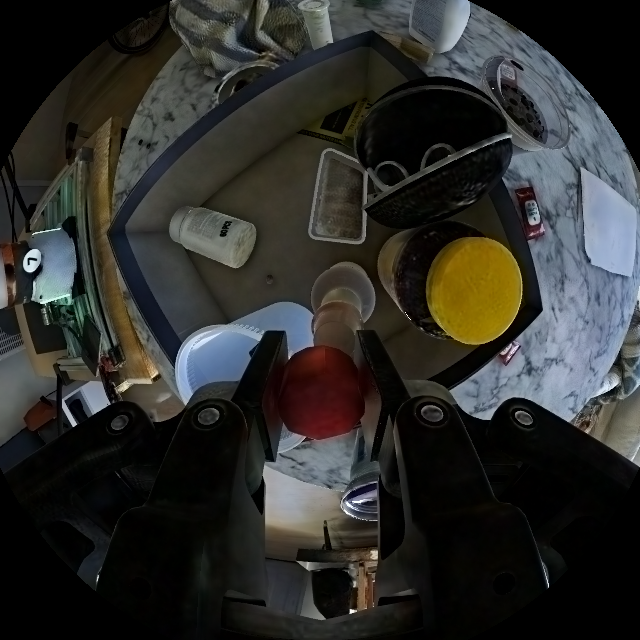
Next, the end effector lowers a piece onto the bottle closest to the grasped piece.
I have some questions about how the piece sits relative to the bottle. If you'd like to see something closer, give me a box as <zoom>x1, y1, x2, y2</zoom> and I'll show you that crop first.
<zoom>240, 280, 400, 440</zoom>
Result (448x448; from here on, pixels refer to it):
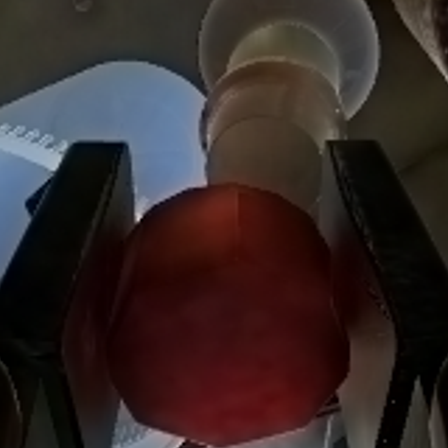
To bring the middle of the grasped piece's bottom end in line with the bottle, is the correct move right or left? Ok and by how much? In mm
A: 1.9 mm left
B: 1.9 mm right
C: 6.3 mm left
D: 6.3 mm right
B
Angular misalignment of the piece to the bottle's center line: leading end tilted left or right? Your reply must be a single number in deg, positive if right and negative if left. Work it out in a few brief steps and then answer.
Leading end at (225, 279)
10 mm back along its center line: (226, 337)
If it were straight, that would be at (211, 329)
The difference has a component of 15.8 px right
At about 10.03 px/mm, that's 15.8 / 10.03 = 1.6 mm
Its rear end leans asin(1.6 / 10) = 9° that way, so its leading end points left
So: -9
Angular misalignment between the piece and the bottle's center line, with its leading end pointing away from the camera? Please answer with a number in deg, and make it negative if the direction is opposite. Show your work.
Leading end at (225, 279)
10 mm back along its center line: (226, 337)
If it were straight, that would be at (211, 329)
The difference has a component of 4.5 px away from the camera
At about 7.95 px/mm, that's 4.5 / 7.95 = 0.6 mm
Its rear end leans asin(0.6 / 10) = 3° that way, so its leading end points towards the camera
So: -3
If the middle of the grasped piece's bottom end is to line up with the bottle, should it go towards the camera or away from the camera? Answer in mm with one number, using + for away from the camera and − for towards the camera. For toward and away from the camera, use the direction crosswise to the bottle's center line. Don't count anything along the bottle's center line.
-2.0
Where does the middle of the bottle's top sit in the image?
(265, 173)
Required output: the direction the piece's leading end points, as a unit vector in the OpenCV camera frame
[-0.01, -0.37, 0.93]
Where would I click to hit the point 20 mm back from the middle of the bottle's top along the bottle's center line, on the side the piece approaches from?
(252, 234)
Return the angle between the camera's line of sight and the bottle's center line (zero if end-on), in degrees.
22
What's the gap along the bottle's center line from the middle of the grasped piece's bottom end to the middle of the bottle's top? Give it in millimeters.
28.3 mm
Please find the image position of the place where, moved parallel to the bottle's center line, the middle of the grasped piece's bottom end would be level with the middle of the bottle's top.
(250, 183)
